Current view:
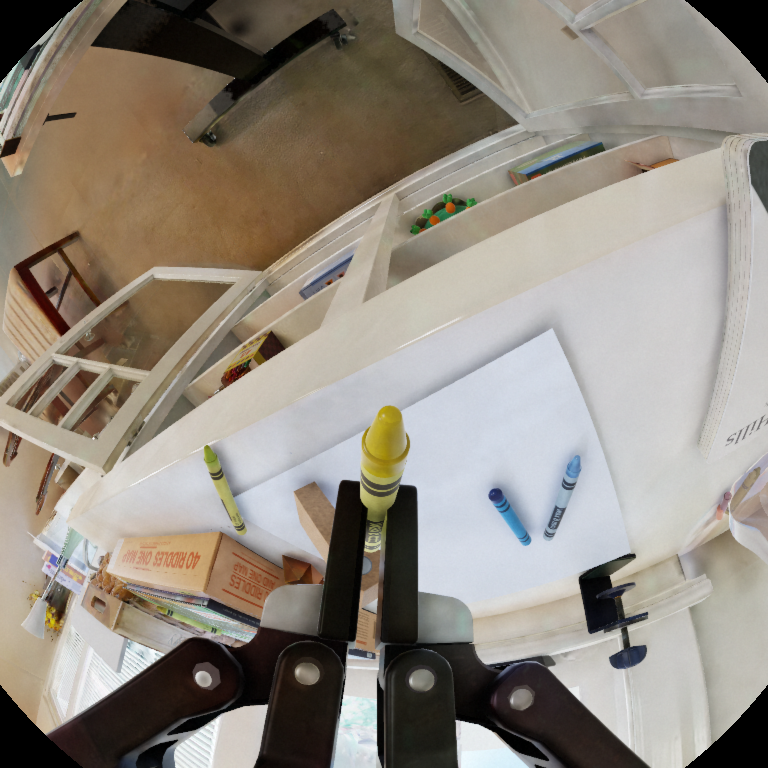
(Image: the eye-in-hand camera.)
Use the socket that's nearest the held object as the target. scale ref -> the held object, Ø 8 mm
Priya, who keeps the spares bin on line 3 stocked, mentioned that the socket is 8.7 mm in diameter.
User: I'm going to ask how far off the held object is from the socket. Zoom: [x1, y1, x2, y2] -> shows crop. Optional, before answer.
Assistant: [310, 480, 420, 590]
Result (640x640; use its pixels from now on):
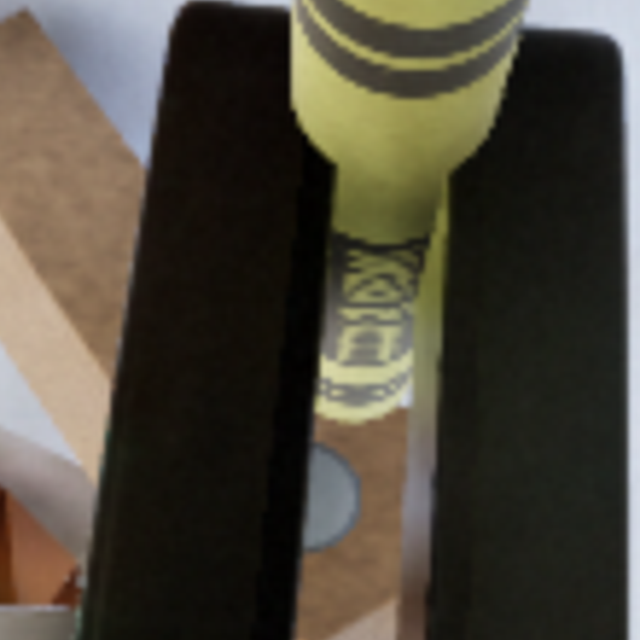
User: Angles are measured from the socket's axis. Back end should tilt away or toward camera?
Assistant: away
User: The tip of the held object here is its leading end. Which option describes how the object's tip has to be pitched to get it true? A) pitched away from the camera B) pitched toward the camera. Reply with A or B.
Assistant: B
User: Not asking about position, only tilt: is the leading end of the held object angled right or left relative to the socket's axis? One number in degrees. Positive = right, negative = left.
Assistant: 0
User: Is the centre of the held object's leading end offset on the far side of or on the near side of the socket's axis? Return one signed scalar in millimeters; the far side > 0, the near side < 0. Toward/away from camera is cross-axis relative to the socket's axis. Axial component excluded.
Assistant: 0
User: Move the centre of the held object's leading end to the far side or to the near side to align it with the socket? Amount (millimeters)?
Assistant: 0 mm
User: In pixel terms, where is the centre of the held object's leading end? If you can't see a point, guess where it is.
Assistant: (352, 365)
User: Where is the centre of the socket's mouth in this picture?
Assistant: (297, 496)
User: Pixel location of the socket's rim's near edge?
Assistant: (290, 546)
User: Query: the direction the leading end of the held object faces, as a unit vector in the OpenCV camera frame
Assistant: [-0.07, 0.62, 0.78]
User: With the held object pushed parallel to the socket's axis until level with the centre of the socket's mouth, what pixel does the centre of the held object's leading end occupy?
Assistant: (328, 502)
